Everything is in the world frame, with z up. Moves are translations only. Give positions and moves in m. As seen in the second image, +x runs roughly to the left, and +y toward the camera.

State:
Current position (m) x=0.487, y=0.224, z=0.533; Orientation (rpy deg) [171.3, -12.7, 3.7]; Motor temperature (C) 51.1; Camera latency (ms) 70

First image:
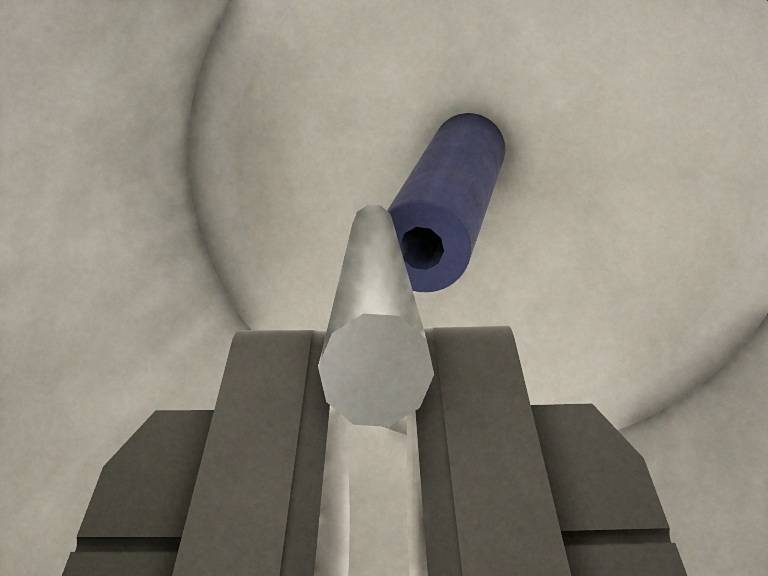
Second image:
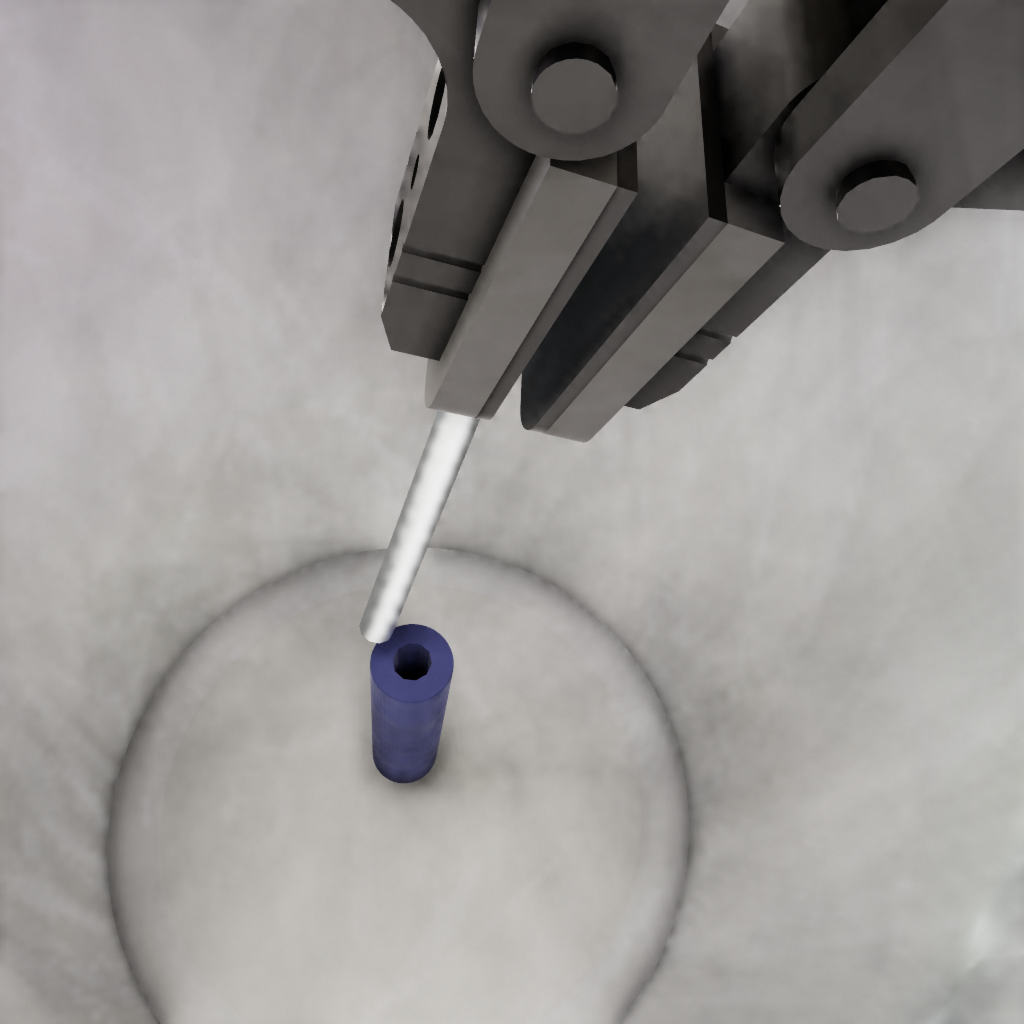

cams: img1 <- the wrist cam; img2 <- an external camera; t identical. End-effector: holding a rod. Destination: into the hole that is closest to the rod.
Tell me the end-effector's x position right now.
0.487
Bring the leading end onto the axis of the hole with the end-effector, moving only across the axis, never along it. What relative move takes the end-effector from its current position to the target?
x=-0.007, y=0.004, z=0.000
